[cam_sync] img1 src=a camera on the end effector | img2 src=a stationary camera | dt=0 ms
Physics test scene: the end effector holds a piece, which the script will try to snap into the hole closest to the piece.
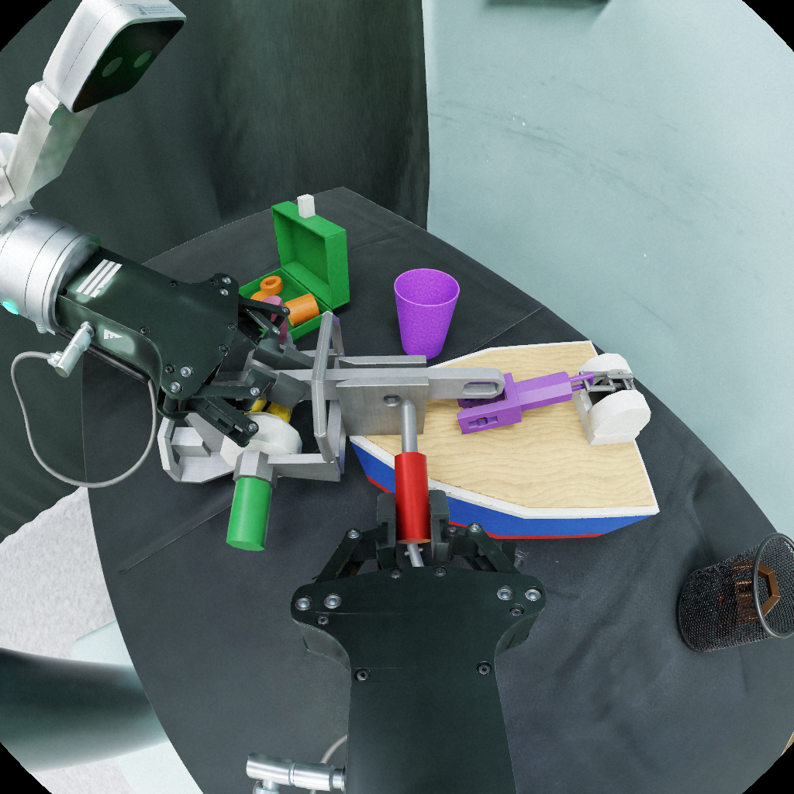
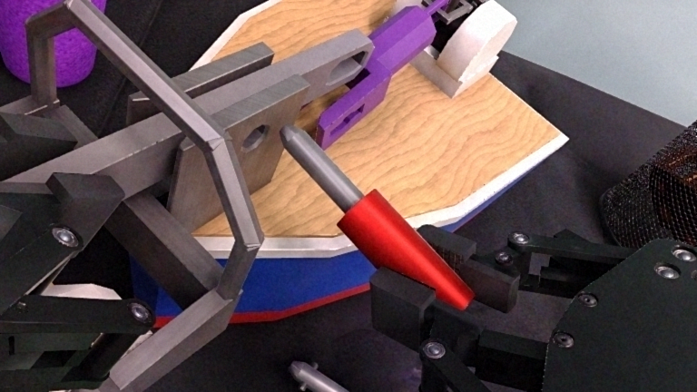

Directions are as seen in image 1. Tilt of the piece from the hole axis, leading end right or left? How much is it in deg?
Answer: 0°

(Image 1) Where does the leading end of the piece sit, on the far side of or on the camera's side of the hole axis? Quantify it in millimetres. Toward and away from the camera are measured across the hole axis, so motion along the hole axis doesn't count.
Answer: Camera's side, 2 mm

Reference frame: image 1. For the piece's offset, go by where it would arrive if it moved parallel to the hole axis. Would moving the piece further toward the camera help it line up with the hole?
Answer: No

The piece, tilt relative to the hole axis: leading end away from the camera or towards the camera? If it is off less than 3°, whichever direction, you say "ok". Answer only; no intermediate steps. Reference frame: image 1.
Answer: Towards

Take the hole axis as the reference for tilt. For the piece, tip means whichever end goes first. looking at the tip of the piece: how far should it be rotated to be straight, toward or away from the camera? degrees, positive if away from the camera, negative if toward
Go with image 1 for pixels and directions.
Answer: +6°
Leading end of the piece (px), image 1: (407, 401)
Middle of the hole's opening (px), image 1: (391, 400)
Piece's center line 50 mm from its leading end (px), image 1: (411, 489)
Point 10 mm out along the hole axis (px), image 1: (392, 414)
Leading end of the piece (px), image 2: (283, 127)
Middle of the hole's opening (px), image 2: (255, 138)
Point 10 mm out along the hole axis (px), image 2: (278, 159)
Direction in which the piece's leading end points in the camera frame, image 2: [-0.68, -0.73, 0.11]
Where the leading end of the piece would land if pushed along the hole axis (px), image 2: (277, 121)
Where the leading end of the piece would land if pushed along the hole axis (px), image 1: (407, 397)
